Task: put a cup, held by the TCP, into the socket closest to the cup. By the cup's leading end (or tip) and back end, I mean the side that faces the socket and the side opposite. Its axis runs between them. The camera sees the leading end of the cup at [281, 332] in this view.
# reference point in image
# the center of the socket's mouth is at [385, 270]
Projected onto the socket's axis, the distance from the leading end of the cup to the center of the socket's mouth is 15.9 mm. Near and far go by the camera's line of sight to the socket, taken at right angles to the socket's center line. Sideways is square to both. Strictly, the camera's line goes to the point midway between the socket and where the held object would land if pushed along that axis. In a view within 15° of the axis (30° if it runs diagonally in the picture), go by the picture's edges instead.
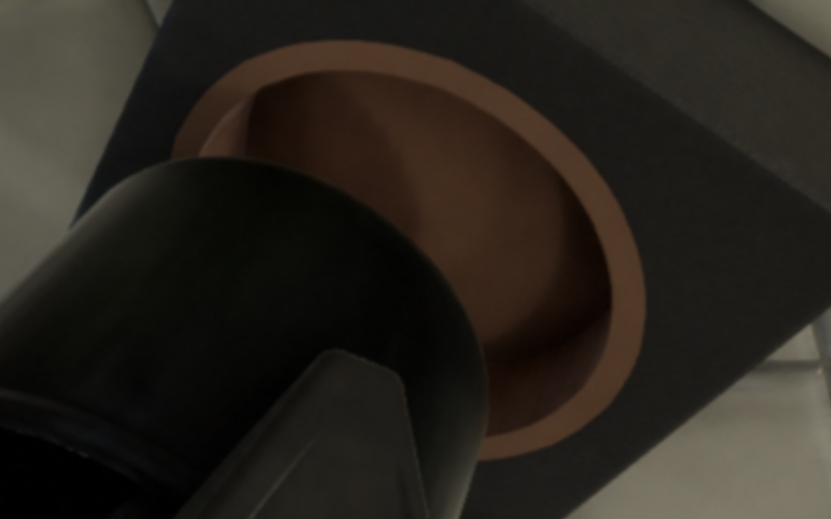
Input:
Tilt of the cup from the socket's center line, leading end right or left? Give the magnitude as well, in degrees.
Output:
1° left

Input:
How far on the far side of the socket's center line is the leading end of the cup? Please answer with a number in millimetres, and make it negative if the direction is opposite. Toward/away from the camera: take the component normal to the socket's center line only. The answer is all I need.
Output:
9.5

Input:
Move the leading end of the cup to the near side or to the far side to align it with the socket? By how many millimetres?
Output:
9.5 mm to the near side

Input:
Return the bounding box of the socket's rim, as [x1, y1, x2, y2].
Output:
[191, 71, 611, 439]

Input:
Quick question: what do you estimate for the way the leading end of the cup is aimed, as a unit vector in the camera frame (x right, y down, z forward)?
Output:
[0.39, -0.51, 0.76]

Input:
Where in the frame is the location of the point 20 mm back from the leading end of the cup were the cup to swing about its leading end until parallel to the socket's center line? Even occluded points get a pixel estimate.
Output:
[223, 415]

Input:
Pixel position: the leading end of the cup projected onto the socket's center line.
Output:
[349, 329]

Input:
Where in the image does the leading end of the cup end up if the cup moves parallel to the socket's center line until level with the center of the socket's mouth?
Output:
[320, 276]
